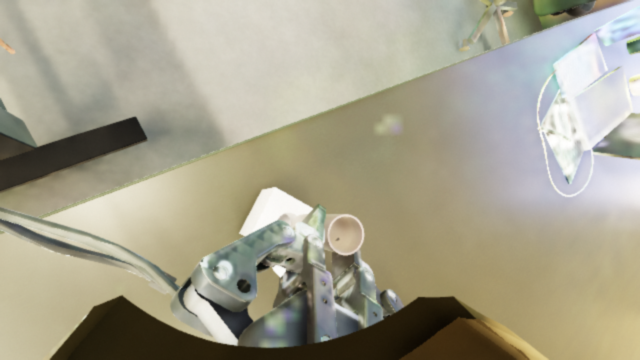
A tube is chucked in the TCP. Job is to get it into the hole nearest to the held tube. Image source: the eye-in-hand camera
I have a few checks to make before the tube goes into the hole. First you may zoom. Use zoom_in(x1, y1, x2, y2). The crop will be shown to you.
zoom_in(230, 140, 370, 280)
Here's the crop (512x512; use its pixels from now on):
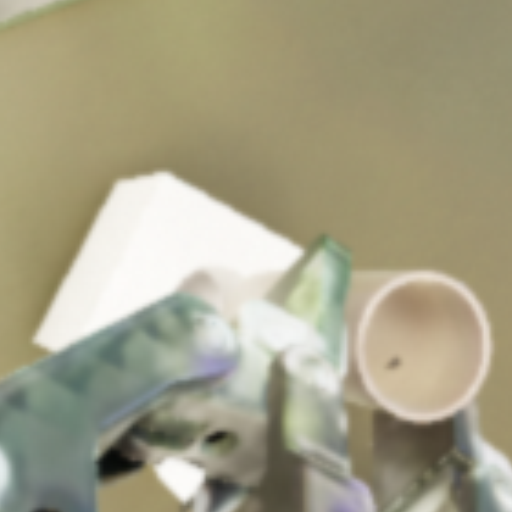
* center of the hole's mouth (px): (214, 314)
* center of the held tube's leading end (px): (269, 321)
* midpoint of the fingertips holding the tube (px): (362, 315)
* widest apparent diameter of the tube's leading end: 102 px
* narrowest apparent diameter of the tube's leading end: 95 px
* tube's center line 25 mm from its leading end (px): (302, 326)
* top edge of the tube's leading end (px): (277, 271)
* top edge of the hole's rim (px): (222, 265)
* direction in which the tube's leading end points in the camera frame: [-0.34, 0.11, 0.93]
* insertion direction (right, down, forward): [-0.45, 0.09, 0.89]
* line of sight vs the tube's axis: 17°
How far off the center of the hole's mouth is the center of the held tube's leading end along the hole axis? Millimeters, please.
Unclear at this size: probably 4 to 34 mm. A closer look would settle it.
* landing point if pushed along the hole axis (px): (224, 314)
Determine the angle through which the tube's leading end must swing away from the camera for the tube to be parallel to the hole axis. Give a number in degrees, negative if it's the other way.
-7
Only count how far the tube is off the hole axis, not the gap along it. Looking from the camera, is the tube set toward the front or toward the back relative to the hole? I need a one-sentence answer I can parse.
It is set toward the back.
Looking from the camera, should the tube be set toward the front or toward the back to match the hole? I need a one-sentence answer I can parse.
It should be set toward the front.
